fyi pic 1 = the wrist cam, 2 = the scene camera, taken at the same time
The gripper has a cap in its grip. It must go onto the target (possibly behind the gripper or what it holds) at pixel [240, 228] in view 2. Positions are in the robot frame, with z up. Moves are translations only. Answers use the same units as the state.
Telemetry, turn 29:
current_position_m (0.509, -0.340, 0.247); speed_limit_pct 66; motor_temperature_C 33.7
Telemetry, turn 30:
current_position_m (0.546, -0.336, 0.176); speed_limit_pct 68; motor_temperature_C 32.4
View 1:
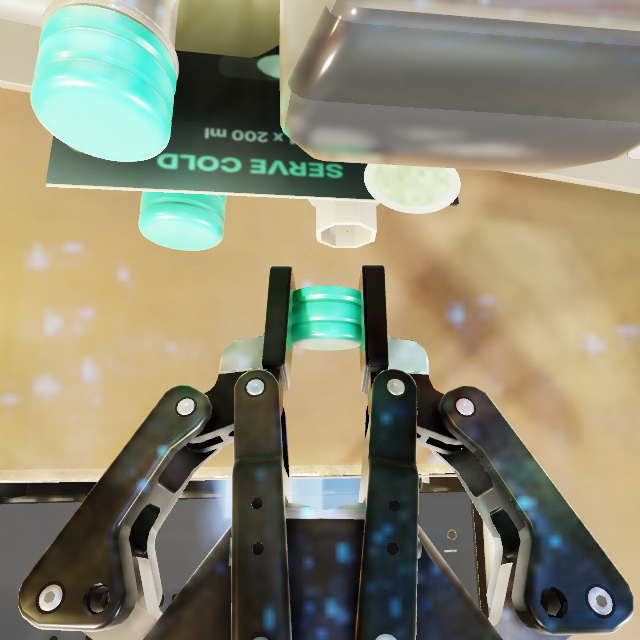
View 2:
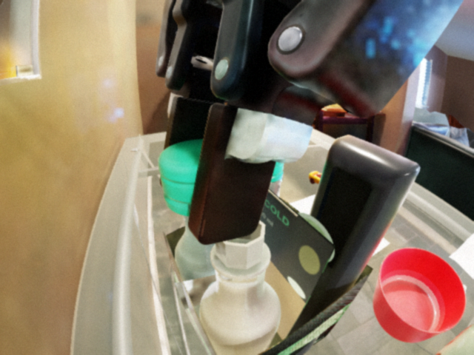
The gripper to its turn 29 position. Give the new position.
(0.509, -0.340, 0.247)

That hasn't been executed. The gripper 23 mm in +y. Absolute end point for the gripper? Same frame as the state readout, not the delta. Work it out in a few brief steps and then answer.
Now at (0.546, -0.336, 0.176)
Move by (0.000, 0.023, 0.000)
x: 0.546 + 0.000 = 0.546
y: -0.336 + 0.023 = -0.313
z: 0.176 + 0.000 = 0.176
So: (0.546, -0.313, 0.176)

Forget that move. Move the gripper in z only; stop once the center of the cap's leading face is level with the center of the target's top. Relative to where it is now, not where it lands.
(0.000, 0.000, -0.017)

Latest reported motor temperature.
32.4 C
